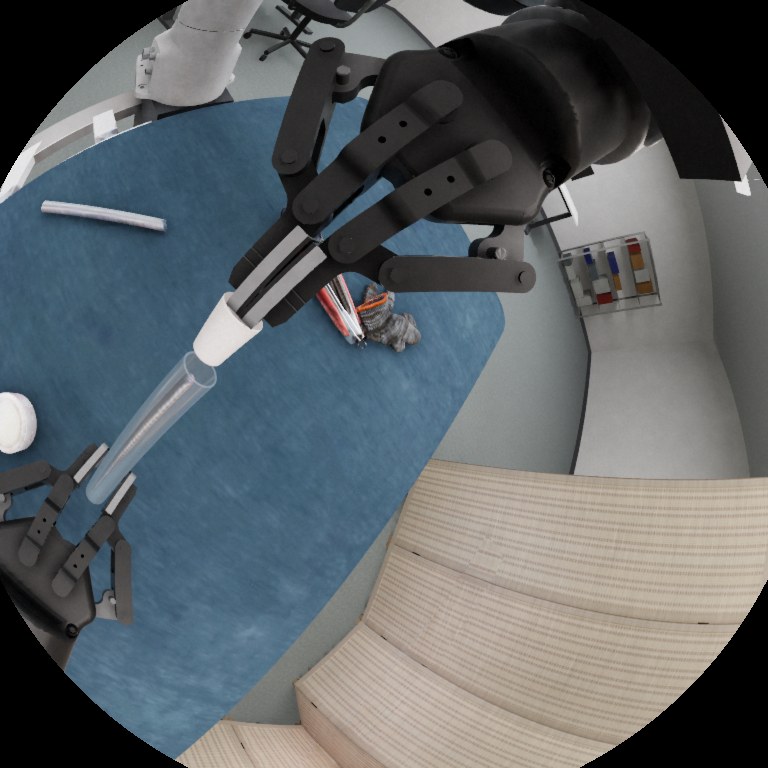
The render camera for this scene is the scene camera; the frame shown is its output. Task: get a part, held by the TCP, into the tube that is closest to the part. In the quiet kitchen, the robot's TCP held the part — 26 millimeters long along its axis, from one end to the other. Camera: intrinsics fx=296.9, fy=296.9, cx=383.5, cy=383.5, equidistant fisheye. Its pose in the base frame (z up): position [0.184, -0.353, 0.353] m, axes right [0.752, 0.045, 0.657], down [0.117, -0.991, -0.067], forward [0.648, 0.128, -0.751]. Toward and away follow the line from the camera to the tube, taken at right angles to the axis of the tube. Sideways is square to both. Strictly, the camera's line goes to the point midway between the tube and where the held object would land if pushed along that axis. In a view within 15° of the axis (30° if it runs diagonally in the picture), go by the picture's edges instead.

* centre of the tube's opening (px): (201, 368)
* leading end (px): (206, 353)
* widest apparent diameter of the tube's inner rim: 37 px
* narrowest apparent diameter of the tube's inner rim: 23 px
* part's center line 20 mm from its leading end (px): (234, 320)
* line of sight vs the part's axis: 57 degrees
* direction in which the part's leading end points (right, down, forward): [-0.78, 0.59, 0.20]
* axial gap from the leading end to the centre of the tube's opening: 17.0 mm
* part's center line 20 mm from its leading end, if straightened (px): (237, 324)
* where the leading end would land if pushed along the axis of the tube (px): (185, 375)

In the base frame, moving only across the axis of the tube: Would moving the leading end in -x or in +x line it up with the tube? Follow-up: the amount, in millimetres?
+x, 7.8 mm

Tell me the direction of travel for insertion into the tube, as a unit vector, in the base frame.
[-0.45, -0.54, -0.72]

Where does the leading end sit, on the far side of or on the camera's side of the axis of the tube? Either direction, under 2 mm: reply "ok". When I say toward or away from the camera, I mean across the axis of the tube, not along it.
camera's side

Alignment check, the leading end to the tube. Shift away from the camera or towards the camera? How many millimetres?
away, 12.1 mm

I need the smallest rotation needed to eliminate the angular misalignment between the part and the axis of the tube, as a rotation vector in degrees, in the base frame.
[3, 2, -3]

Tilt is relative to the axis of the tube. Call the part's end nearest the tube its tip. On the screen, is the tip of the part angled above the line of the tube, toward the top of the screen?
No

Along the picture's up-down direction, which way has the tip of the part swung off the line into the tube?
Downward

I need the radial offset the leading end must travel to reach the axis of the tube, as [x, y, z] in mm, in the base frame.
[7.8, 4.9, -8.5]
